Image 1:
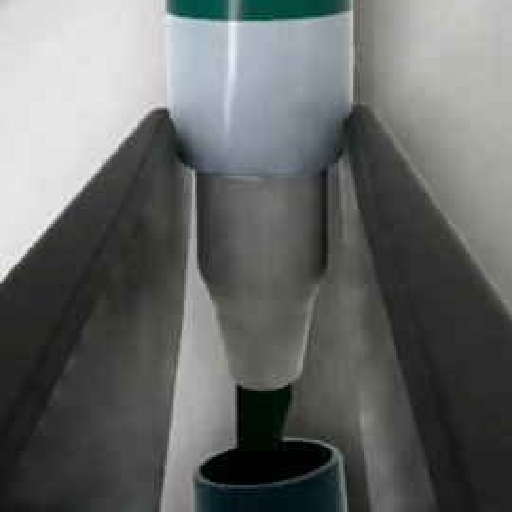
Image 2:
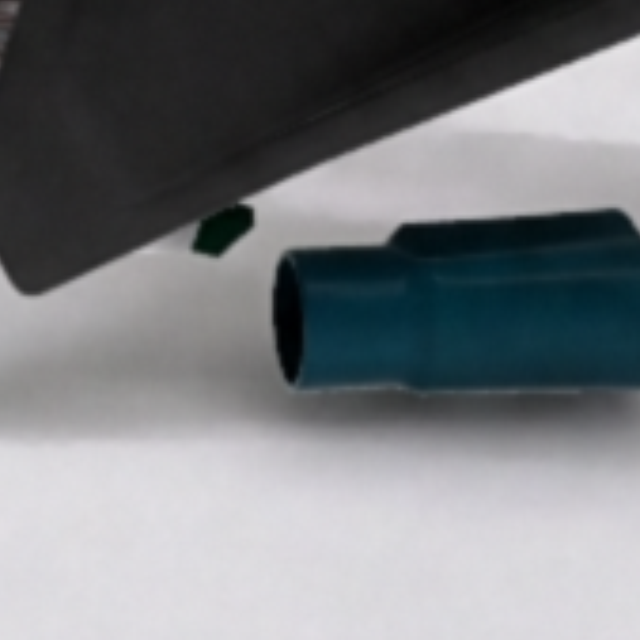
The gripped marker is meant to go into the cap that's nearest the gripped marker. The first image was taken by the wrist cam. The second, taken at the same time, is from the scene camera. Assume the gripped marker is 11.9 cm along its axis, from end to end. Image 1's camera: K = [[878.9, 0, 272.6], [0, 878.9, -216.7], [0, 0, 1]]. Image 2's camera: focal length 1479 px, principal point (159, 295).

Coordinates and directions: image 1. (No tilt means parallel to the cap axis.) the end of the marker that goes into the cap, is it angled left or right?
left
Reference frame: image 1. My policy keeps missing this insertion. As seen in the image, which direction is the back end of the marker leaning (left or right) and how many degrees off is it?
Right, 4 degrees
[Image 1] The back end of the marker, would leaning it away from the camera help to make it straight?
Yes
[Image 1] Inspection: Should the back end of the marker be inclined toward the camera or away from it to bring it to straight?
The back end should be inclined 16° away from the camera.
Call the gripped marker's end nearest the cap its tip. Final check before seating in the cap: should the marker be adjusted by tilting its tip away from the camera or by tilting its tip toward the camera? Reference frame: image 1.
It should be adjusted by tilting its tip 16° toward the camera.
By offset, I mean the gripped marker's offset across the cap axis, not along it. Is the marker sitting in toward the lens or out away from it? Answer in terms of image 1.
in
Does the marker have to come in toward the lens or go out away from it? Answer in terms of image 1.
out
